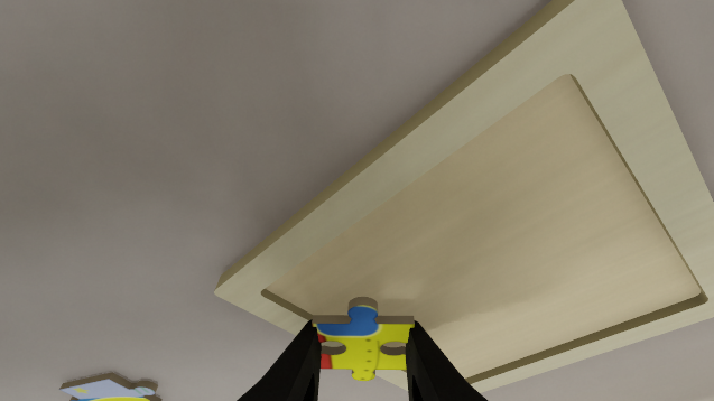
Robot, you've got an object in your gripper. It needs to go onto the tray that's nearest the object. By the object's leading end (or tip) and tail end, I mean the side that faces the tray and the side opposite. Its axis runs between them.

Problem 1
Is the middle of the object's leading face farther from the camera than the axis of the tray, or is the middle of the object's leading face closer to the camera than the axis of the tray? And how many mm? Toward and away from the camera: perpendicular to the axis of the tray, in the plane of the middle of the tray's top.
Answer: farther, 15.2 mm
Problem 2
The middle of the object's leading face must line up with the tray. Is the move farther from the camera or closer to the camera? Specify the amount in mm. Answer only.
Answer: closer, 15.2 mm
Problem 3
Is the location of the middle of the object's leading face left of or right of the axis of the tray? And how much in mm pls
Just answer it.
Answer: left, 35.9 mm
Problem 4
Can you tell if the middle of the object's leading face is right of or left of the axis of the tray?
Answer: left
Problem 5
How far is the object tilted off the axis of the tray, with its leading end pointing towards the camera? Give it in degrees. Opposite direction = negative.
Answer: +1
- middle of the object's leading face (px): (363, 340)
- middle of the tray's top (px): (479, 289)
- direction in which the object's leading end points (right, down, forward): [0.02, -0.64, 0.76]
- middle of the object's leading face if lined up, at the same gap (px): (483, 301)
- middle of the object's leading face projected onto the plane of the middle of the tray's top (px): (363, 329)
